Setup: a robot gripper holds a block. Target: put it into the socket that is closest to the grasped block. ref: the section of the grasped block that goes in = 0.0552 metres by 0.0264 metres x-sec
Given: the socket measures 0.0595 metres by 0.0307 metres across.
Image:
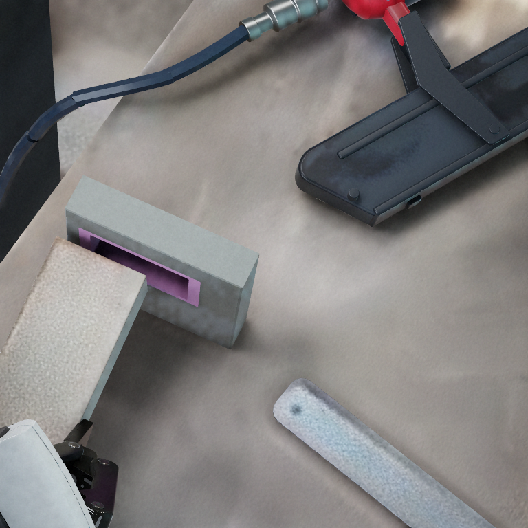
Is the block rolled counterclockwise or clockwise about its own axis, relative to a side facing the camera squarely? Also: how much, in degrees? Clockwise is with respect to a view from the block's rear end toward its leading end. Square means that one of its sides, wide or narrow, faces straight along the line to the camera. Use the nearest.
11 degrees counterclockwise

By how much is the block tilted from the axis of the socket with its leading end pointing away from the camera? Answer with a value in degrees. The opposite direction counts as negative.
-4

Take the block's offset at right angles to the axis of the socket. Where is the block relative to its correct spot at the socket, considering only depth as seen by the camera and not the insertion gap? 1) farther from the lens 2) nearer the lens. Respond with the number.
1

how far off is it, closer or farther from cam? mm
farther, 5.5 mm

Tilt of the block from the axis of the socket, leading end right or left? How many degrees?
1 degree left
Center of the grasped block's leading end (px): [102, 263]
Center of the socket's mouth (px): [139, 267]
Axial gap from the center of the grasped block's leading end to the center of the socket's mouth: 5.4 mm
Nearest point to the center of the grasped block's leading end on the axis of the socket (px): [134, 276]
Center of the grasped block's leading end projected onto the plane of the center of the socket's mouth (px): [107, 254]
